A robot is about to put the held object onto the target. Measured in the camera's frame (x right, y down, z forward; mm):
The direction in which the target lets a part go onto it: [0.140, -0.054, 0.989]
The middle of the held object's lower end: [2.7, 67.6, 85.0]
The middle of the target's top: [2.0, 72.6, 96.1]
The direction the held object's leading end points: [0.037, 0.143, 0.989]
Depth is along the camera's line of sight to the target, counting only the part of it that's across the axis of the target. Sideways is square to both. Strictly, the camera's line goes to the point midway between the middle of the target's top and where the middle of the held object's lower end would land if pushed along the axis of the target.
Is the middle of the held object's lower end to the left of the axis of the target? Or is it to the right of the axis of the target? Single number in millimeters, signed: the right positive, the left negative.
1.5
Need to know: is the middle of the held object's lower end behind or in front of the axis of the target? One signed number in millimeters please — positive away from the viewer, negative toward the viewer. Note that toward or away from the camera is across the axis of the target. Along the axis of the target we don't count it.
-5.9
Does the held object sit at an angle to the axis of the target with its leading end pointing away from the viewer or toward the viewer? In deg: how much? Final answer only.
12° away
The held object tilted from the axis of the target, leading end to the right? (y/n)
No
